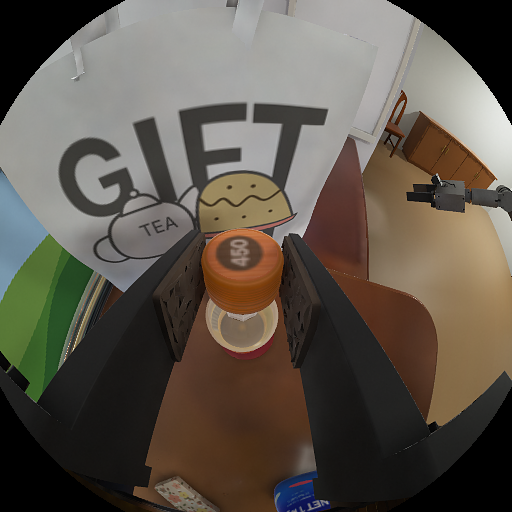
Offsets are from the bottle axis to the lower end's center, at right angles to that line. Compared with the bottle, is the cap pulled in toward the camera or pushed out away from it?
Pulled in
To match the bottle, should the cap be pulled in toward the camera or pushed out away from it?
Pushed out
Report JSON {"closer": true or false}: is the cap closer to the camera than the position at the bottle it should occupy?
{"closer": true}
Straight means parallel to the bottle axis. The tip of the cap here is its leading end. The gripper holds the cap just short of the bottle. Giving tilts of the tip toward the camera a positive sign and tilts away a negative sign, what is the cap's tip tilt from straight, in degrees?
+16°
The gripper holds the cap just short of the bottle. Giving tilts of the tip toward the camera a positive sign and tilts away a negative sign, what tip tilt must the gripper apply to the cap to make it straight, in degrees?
-16°
